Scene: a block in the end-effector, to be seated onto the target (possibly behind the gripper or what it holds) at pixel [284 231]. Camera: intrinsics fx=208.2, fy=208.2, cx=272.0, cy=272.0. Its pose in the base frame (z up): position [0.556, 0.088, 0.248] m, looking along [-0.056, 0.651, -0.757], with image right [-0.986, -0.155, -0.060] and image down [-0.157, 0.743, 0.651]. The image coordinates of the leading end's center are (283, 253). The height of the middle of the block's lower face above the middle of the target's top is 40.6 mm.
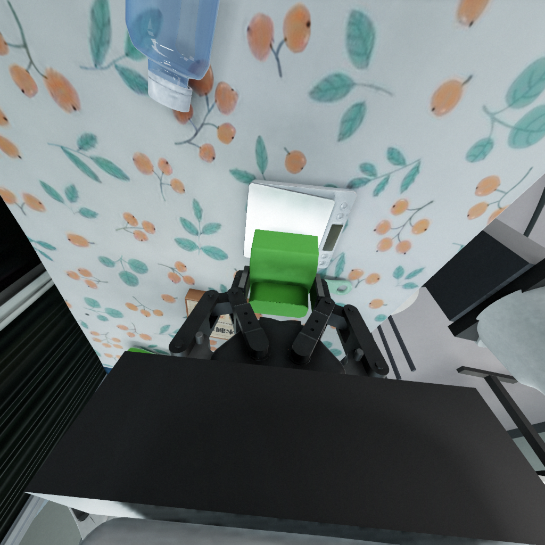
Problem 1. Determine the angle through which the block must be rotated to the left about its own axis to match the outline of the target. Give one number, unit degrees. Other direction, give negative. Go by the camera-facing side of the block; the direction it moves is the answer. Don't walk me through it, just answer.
-4.2
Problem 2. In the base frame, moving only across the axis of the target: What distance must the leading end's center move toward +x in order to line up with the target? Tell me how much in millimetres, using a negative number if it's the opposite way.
0.2
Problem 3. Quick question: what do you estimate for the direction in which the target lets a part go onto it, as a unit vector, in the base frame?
[0.00, 0.00, -1.00]
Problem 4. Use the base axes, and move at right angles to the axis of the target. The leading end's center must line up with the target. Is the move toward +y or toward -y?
-y
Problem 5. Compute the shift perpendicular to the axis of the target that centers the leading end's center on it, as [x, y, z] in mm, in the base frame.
[0.2, -4.7, 0.0]
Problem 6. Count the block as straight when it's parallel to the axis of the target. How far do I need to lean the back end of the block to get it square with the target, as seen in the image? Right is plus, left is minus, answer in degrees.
1.8°
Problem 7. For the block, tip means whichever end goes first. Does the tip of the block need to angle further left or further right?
Further left
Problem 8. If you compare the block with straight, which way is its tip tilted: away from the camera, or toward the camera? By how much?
Toward the camera, 12.2 degrees
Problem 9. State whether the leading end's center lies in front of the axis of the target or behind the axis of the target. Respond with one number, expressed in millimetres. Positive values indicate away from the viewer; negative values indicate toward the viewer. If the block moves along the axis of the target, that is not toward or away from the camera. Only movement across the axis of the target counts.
4.7
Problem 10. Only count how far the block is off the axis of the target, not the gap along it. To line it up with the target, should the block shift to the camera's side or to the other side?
the camera's side
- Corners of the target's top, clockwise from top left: (248, 181), (337, 198), (311, 268), (242, 257)
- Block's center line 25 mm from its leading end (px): (281, 271)
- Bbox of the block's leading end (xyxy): [254, 228, 318, 273]
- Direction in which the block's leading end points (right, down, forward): [0.09, -0.79, 0.60]
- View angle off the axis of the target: 29.5°
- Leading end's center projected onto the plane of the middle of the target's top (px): (283, 234)
